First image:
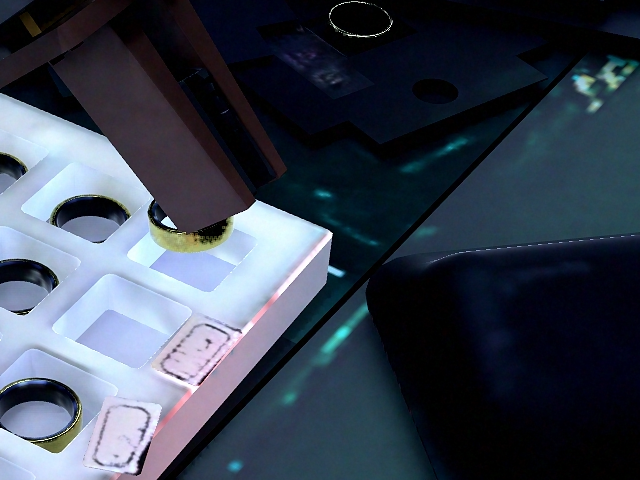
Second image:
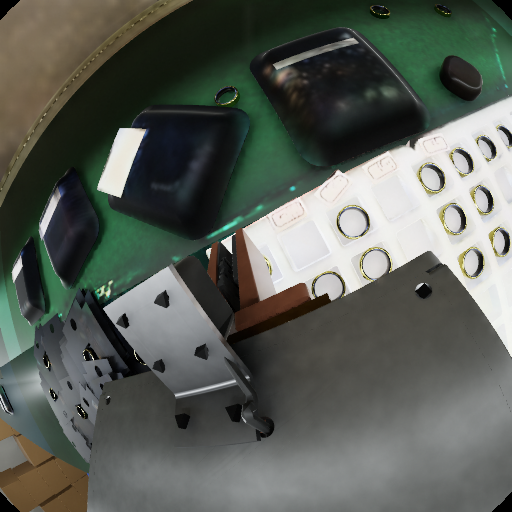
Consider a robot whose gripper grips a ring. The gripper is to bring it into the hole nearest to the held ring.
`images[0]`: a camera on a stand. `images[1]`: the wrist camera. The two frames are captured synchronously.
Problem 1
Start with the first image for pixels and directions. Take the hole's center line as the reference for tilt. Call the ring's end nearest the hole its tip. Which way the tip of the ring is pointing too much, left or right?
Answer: It points too much to the right.

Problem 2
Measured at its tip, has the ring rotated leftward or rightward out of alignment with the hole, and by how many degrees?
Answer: Rightward, 8°

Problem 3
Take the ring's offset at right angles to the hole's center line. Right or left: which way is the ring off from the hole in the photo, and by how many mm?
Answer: Left, 0.7 mm

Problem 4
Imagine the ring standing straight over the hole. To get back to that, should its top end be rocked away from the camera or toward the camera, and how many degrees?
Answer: Toward the camera, 4 degrees.

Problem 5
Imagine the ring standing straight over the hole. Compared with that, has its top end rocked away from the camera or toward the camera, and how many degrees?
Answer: Away from the camera, 4 degrees.
